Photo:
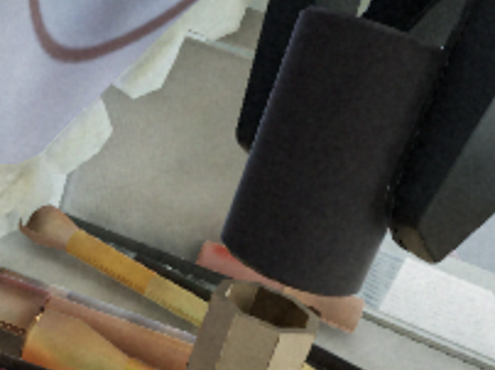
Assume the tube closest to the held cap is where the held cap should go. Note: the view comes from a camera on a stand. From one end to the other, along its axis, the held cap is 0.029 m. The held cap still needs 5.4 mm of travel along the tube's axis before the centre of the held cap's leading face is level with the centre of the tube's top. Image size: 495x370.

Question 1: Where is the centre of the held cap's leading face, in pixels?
(289, 264)

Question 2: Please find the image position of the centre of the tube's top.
(268, 305)

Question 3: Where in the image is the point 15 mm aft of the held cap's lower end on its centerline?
(334, 150)

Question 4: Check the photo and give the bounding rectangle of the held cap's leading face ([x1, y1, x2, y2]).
[218, 232, 359, 300]

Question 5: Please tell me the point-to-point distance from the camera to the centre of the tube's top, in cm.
7.9 cm

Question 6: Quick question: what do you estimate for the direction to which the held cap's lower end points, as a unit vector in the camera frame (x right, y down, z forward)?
[-0.33, 0.91, 0.27]

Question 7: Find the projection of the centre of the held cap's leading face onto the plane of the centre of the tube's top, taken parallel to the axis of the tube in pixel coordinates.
(273, 302)

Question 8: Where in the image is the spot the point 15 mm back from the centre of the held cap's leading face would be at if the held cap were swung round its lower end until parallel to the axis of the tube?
(334, 150)

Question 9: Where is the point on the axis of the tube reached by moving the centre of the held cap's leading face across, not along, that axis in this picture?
(283, 266)

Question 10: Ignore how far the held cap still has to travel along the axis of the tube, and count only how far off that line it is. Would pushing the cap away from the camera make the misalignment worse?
Yes
